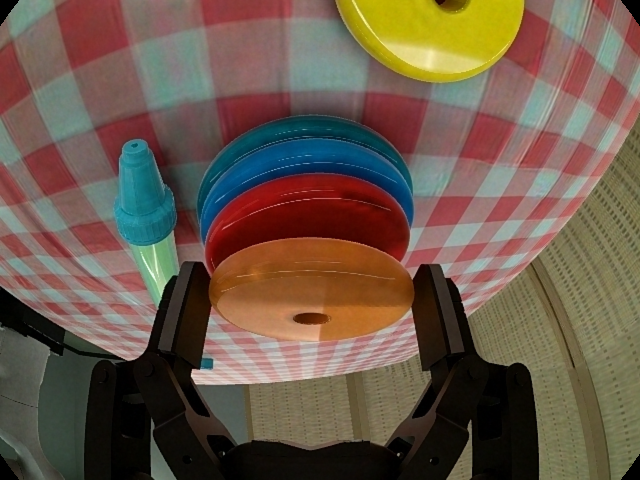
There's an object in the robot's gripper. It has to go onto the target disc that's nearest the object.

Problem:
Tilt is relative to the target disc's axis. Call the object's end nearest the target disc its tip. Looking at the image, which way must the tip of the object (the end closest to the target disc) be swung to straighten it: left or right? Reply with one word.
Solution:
left
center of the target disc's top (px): x=311, y=269
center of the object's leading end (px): x=311, y=291
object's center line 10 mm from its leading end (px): x=311, y=312
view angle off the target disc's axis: 60 degrees
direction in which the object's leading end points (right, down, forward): [-0.01, -0.81, 0.59]
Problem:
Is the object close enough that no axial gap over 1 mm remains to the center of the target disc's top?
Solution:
no
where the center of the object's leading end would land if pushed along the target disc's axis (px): x=308, y=270
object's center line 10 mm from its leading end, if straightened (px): x=314, y=312
